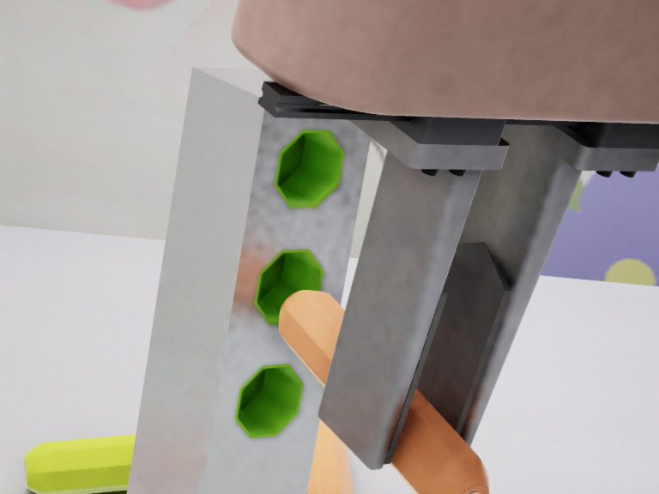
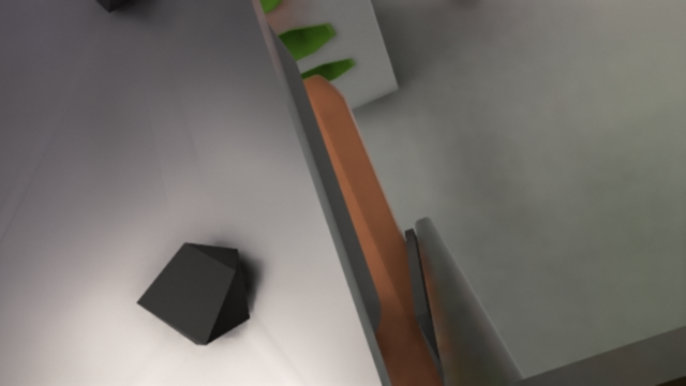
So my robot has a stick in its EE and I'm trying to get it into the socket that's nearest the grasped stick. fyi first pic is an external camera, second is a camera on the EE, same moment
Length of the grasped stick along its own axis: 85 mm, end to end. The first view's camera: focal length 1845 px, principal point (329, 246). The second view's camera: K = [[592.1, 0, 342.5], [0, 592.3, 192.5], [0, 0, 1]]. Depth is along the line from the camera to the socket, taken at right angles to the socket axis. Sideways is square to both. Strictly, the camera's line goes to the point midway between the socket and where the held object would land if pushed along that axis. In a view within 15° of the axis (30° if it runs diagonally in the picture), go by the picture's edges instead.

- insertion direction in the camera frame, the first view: [-0.58, -0.31, 0.76]
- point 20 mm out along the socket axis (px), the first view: (331, 311)
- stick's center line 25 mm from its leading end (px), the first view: (344, 359)
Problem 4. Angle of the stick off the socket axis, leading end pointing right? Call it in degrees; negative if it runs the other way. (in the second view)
-2
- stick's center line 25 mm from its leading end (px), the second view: (341, 194)
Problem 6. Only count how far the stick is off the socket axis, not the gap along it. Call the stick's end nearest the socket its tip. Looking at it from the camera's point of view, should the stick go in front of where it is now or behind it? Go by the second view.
front
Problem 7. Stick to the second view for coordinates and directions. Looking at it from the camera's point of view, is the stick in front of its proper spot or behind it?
behind
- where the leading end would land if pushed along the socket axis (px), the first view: (284, 299)
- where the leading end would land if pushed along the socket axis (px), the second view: (282, 56)
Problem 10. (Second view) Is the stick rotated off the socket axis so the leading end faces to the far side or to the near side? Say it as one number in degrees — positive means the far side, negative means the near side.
-14
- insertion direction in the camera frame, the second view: [-0.37, -0.93, 0.02]
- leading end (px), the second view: (293, 84)
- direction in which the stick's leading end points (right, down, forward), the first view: [-0.51, -0.54, 0.67]
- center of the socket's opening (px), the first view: (289, 287)
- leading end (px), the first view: (297, 306)
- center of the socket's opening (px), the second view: (282, 51)
